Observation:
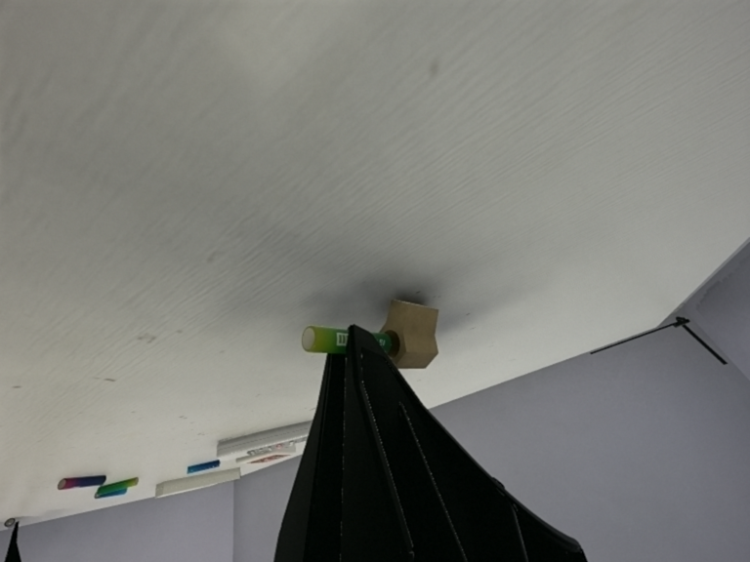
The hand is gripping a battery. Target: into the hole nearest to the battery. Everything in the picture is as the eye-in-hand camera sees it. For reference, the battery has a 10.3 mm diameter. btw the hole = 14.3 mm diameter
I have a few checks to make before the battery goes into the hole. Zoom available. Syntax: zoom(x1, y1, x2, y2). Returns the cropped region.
zoom(300, 270, 420, 390)
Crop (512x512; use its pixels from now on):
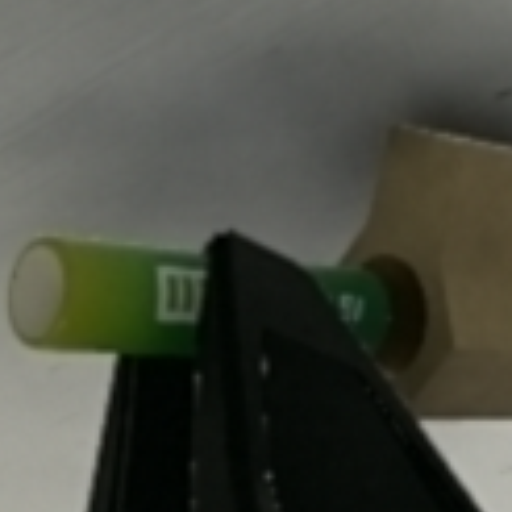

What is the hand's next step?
Tilt the battery's rear end 5 degrees further from the camera, pivoting on its leading end. Then slide it straight in.

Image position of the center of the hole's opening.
(382, 315)

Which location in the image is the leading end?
(364, 314)

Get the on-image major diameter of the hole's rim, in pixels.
126 px

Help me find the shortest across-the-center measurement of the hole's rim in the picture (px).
86 px

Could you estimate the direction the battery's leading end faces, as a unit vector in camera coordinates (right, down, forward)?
[0.68, 0.20, 0.70]

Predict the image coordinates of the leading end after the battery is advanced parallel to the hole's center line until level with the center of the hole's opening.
(385, 315)
